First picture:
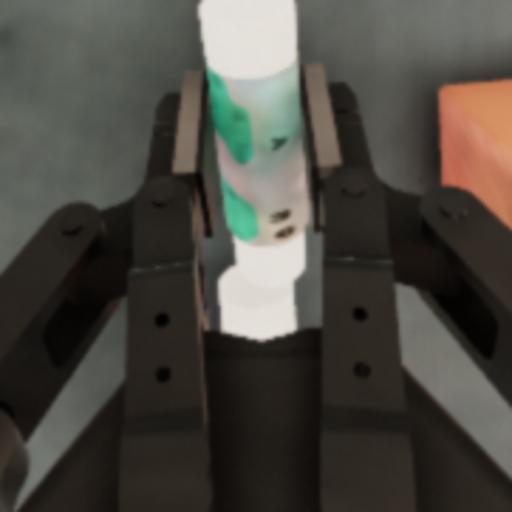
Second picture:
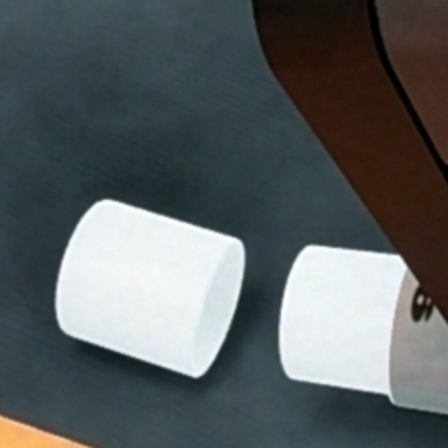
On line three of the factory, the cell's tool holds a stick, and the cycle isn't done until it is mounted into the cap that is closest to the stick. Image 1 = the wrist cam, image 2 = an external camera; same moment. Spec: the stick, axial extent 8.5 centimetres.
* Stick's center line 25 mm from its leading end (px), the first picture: (264,193)
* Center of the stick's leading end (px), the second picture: (302,312)
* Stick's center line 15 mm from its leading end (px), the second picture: (399,325)
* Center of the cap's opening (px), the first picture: (255,282)
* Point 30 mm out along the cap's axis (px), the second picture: (393,365)
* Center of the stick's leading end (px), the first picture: (271,259)
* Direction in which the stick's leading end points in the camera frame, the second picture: [-0.92, -0.16, 0.36]
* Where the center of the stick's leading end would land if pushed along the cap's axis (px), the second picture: (207,282)
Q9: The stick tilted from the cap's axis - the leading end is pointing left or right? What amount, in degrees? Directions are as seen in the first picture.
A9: 1° right
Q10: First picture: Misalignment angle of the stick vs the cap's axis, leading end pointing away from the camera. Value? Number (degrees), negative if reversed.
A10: 12
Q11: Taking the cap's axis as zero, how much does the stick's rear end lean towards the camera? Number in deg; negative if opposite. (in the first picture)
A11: 12
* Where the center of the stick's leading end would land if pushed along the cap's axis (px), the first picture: (274,306)
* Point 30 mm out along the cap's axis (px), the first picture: (249,195)
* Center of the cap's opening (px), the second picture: (218,309)
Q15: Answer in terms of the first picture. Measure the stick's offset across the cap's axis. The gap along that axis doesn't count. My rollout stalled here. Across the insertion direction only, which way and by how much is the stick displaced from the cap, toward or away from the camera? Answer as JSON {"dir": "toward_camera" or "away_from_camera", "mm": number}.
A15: {"dir": "toward_camera", "mm": 11.3}
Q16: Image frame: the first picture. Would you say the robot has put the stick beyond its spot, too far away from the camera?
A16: No
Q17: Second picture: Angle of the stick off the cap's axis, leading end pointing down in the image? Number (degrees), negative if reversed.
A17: 9
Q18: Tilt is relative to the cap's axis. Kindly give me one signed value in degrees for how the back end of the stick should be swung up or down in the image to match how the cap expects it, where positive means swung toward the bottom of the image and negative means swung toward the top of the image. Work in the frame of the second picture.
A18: +9°
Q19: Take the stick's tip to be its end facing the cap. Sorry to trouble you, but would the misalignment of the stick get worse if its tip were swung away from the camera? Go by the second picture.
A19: Yes
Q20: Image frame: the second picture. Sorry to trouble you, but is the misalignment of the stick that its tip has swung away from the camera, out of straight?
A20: Yes
